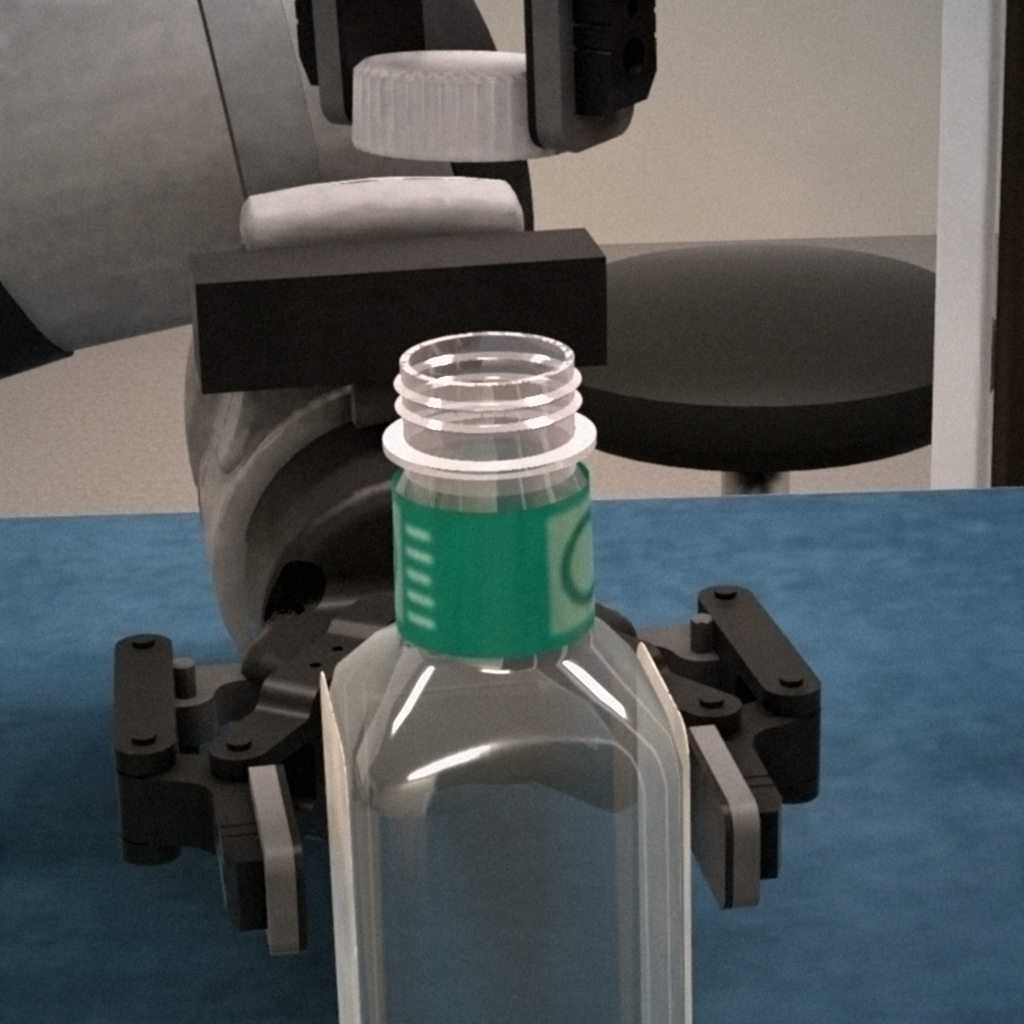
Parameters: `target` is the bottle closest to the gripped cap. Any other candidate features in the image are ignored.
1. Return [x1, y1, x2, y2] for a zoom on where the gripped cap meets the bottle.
[190, 0, 690, 500]
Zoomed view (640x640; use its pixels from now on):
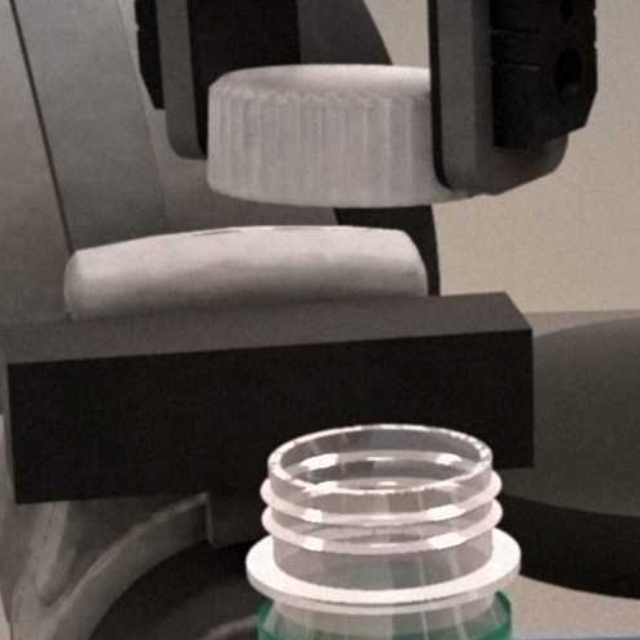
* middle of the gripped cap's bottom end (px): [348, 186]
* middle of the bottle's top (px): [380, 458]
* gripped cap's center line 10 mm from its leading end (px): [349, 110]
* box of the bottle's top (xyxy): [267, 425, 491, 493]
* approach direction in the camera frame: [0.03, 0.93, 0.36]
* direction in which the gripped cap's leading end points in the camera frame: [-0.02, 0.96, 0.26]
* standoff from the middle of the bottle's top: 38.8 mm
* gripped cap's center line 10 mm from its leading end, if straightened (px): [346, 111]
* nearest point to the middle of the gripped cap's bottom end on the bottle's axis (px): [370, 177]
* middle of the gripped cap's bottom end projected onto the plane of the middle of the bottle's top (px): [358, 469]

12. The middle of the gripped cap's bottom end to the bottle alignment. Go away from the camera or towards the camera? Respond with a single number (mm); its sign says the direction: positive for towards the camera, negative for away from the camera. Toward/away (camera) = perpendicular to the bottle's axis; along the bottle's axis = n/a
-4.5

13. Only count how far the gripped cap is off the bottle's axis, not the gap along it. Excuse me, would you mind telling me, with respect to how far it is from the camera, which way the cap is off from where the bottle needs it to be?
Too near the camera

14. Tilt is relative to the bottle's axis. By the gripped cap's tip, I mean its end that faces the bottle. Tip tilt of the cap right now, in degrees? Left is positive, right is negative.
+3°

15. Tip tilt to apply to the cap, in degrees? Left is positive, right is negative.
-3°

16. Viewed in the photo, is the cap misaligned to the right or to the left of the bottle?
Left

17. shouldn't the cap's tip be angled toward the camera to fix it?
no
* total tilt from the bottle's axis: 6°
